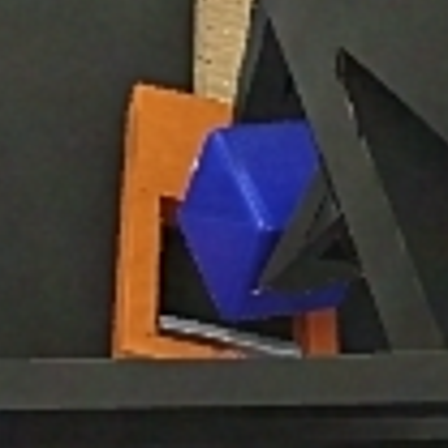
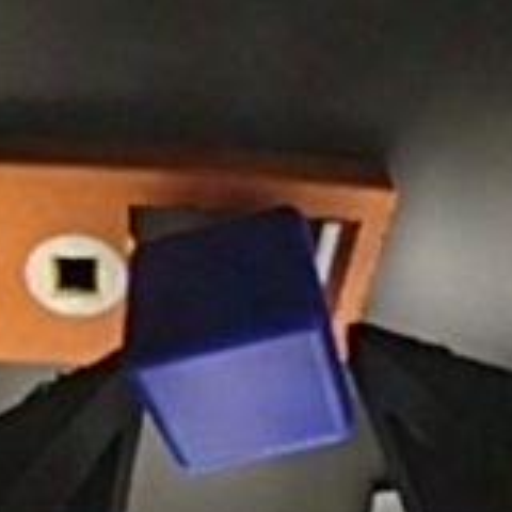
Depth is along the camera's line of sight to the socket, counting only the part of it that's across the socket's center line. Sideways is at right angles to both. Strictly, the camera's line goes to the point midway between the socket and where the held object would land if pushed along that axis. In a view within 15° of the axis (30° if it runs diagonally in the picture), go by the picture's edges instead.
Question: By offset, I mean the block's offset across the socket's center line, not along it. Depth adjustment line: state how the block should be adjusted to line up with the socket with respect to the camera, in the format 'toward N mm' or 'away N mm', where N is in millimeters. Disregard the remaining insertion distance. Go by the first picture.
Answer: toward 3.1 mm
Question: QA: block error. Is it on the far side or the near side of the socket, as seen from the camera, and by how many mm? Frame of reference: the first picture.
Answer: Far side, 3.1 mm
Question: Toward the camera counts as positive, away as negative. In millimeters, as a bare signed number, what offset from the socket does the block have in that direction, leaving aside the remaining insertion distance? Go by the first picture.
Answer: -3.1
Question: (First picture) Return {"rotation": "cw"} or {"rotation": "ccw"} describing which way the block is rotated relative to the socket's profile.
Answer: {"rotation": "ccw"}
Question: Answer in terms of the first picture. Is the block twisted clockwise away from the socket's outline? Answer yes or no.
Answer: No
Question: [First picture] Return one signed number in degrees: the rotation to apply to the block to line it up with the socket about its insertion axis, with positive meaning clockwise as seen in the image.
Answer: 22
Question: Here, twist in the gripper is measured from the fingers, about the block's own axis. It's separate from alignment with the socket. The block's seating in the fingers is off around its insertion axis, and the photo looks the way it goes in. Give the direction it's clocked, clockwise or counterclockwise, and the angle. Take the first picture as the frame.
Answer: counterclockwise, 11°
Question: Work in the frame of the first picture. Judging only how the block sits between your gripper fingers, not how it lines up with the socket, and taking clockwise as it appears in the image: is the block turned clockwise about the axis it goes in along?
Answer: No
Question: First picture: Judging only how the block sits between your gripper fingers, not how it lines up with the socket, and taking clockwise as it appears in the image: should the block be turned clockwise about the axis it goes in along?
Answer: Yes
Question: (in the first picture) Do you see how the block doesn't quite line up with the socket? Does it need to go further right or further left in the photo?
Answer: It needs to go further left.
